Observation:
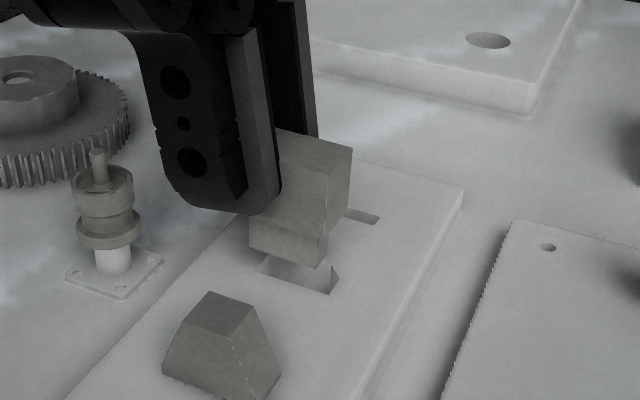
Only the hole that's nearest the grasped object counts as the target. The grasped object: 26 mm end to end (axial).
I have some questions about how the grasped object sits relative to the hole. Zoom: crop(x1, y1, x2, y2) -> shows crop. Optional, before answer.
crop(180, 80, 410, 310)
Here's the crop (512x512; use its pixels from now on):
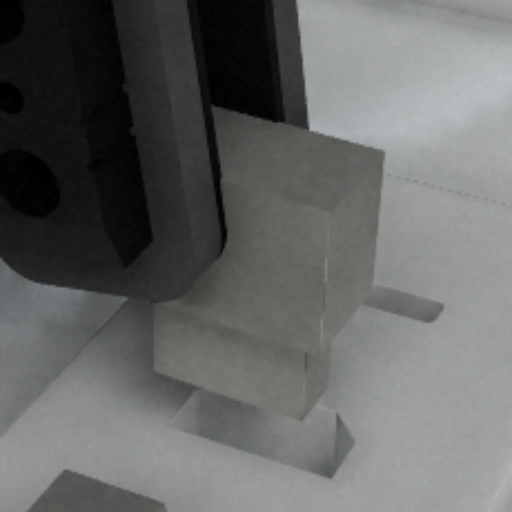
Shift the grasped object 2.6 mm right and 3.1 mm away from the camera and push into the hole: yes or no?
Yes. It's already straight, so go ahead.
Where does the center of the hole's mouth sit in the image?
(268, 423)
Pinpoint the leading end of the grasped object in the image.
(245, 374)
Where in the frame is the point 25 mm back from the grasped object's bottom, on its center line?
(254, 158)
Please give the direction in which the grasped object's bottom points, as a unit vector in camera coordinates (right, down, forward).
[-0.06, 0.83, 0.55]
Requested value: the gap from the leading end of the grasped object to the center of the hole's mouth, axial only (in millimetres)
8.8 mm
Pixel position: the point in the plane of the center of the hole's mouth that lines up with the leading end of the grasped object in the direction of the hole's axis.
(243, 441)
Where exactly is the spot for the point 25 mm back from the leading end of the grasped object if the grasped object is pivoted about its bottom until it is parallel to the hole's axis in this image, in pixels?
(250, 158)
